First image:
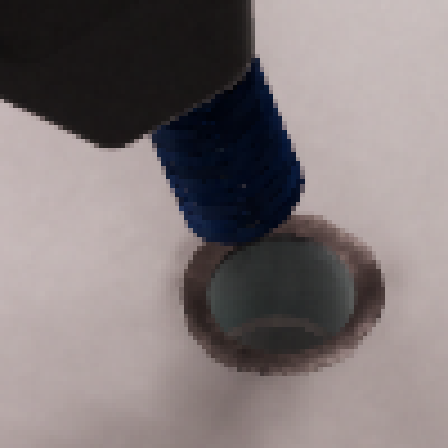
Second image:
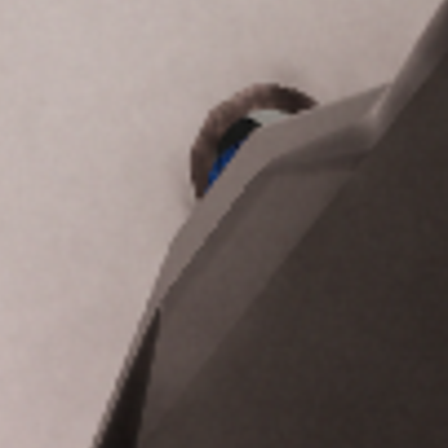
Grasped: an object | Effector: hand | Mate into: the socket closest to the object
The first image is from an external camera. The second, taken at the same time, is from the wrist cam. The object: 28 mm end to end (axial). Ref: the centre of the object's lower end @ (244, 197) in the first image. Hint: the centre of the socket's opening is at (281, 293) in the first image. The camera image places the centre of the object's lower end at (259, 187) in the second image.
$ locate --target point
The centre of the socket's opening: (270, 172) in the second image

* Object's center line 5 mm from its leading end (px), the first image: (223, 147)
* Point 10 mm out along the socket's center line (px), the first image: (284, 199)
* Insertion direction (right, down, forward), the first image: [0.04, 0.60, 0.80]
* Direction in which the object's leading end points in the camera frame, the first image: [0.30, 0.62, 0.72]
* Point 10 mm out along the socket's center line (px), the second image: (323, 171)
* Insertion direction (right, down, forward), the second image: [-0.36, 0.11, 0.93]
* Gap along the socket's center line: 6.5 mm
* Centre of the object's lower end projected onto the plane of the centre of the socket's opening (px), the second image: (226, 187)
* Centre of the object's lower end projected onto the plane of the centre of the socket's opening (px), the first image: (243, 258)

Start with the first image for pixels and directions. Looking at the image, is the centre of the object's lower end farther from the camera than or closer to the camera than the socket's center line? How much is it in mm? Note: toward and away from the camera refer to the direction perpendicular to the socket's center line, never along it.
2.7 mm farther

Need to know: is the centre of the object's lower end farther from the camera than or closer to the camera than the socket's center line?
Farther

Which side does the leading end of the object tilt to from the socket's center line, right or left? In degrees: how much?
15.3° right

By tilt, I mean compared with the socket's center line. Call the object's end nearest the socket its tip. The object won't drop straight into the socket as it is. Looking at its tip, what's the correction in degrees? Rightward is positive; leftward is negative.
-15.3°

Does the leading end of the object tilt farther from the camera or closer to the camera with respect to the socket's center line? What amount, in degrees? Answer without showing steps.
3.2° closer
